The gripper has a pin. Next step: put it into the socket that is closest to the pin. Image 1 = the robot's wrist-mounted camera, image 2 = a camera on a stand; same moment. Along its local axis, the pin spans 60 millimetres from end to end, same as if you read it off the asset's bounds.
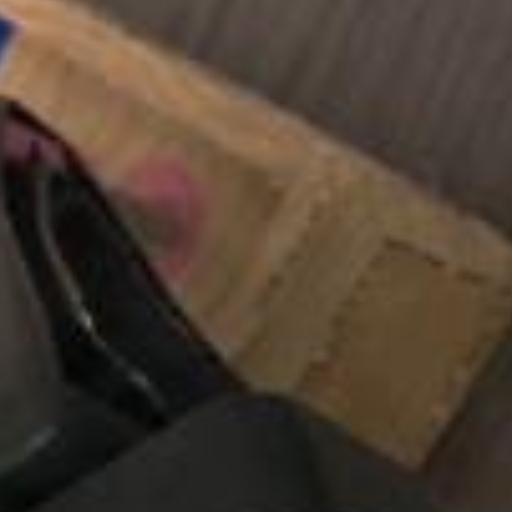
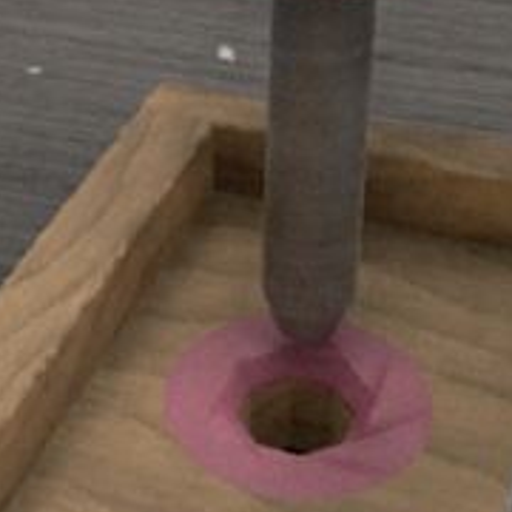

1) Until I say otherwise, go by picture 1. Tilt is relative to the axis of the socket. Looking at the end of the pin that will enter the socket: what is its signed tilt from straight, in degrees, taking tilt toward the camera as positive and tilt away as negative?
-10°

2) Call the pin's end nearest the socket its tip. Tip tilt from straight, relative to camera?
10° away from the camera.

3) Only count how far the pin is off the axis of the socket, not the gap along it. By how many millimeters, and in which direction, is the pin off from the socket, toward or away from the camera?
7 mm toward the camera

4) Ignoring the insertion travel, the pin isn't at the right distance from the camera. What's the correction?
Move it farther from the camera.
